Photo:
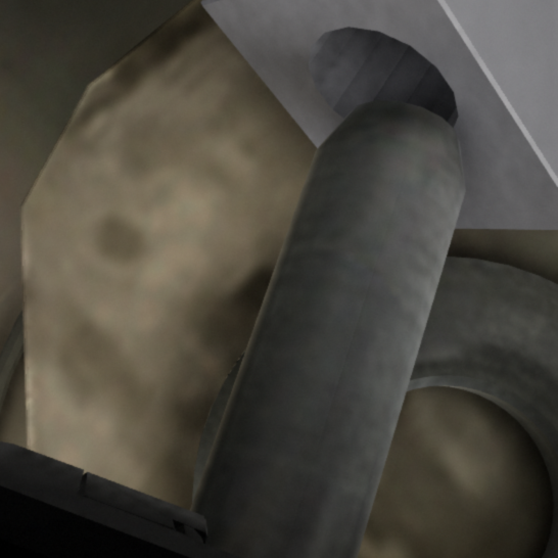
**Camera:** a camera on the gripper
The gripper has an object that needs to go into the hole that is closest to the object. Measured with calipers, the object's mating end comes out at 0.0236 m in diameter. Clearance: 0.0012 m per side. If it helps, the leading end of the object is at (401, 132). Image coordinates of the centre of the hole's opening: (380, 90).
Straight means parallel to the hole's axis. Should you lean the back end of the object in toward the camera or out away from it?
toward
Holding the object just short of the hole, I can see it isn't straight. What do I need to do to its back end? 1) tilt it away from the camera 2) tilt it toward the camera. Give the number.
2
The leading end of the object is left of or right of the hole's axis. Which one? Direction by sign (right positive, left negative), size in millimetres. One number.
6.5
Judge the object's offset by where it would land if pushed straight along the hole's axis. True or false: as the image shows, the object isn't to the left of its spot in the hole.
True
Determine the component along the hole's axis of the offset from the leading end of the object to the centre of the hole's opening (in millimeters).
4.7
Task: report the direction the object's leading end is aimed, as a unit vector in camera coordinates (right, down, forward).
[0.34, -0.90, 0.26]
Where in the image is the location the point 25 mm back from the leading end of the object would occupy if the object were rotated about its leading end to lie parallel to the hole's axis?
(324, 255)
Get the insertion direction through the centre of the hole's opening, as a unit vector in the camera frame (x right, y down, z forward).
[0.54, -0.79, 0.28]
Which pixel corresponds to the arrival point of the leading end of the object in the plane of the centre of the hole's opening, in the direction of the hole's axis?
(415, 111)
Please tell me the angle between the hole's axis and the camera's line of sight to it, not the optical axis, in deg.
56
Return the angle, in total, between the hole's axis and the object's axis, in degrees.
13
